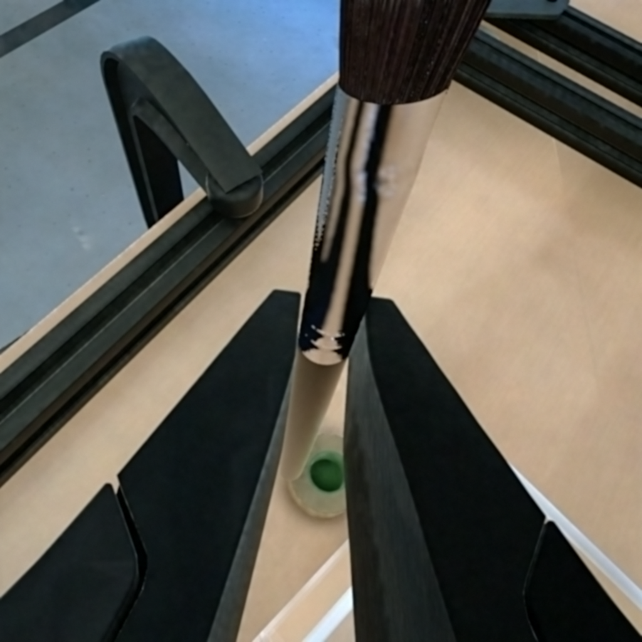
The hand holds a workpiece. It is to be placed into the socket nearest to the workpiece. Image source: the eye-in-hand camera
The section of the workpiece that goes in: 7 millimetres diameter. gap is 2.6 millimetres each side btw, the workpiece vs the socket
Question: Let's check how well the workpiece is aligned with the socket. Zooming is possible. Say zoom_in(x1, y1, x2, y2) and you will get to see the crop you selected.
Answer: zoom_in(170, 370, 390, 590)
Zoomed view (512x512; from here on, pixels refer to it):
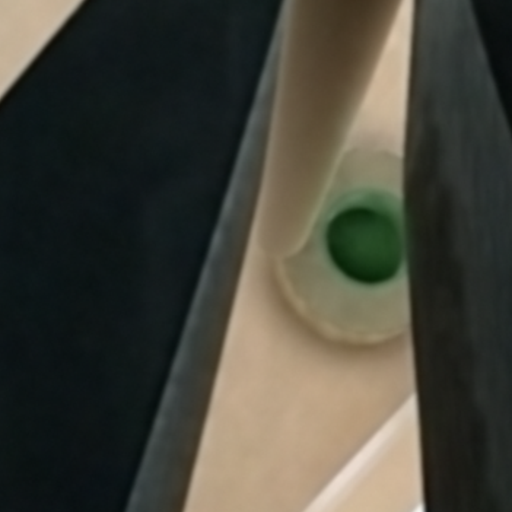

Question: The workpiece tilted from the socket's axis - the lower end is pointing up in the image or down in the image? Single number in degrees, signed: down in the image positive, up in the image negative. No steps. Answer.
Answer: 2

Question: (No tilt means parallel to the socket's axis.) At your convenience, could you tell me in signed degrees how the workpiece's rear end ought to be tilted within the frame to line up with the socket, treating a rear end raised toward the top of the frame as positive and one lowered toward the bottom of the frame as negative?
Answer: -2°

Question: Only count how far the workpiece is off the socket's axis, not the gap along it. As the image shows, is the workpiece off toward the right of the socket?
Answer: No

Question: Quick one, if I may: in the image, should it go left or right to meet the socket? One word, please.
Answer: right

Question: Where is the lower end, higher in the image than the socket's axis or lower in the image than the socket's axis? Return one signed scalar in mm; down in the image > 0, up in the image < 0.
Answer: 3

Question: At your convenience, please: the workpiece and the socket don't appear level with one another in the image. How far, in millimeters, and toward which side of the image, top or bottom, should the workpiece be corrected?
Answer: Toward the top, 3 mm

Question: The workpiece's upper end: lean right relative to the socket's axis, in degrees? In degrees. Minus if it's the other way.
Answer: 0
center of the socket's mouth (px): (370, 237)
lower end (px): (279, 232)
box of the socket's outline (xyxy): [325, 192, 413, 283]
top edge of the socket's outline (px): (369, 192)
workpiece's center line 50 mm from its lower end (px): (314, 107)
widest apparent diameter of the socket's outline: 92 px
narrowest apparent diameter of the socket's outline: 87 px
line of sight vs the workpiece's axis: 12°

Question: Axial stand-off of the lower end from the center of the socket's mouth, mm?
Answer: Unclear from nearly end-on: probably 6 to 24 mm. A side view would settle it.
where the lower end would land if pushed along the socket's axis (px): (270, 256)
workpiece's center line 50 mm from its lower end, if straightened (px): (318, 125)
